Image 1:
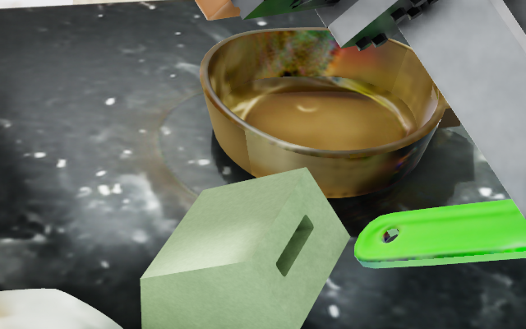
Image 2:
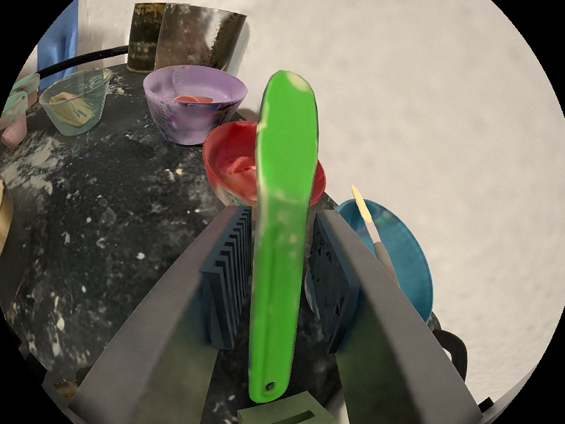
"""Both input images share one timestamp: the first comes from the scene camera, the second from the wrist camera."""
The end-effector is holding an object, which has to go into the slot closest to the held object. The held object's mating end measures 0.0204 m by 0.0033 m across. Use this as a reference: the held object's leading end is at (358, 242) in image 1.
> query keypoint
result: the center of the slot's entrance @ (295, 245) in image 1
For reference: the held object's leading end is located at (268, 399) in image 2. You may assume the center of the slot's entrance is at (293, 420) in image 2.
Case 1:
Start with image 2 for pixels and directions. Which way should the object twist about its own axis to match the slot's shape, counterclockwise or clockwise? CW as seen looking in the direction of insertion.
clockwise

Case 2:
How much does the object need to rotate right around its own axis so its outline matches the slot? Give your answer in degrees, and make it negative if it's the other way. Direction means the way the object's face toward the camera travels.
-5

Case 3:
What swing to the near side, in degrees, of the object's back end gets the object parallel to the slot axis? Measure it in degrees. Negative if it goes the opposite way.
3

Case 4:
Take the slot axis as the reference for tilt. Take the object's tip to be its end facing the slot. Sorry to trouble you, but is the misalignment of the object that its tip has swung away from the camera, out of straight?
No

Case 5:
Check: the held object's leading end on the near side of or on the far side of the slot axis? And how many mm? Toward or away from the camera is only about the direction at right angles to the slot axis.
2.9 mm to the far side

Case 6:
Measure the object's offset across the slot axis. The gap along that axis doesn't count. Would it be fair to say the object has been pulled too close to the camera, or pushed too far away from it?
pushed

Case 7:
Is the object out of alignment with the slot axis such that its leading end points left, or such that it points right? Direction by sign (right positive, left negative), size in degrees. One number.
0

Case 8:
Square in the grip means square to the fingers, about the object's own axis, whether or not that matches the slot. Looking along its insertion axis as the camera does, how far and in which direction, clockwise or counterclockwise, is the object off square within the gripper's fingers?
It's 33° counterclockwise off square in the fingers.

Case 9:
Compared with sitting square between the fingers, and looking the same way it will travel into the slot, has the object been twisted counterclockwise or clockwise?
counterclockwise
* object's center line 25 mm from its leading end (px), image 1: (433, 235)
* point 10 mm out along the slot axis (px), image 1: (323, 240)
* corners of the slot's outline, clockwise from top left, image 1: (305, 213), (314, 226), (284, 278), (274, 264)
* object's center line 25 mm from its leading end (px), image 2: (271, 362)
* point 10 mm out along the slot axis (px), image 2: (296, 410)
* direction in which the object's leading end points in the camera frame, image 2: [-0.08, 0.99, -0.09]
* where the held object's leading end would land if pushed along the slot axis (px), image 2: (267, 413)
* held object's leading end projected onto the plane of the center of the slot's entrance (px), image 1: (323, 248)

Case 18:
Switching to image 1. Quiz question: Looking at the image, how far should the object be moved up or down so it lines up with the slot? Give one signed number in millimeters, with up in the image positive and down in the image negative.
+2.4 mm

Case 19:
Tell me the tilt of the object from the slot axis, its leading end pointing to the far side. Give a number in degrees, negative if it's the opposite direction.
0
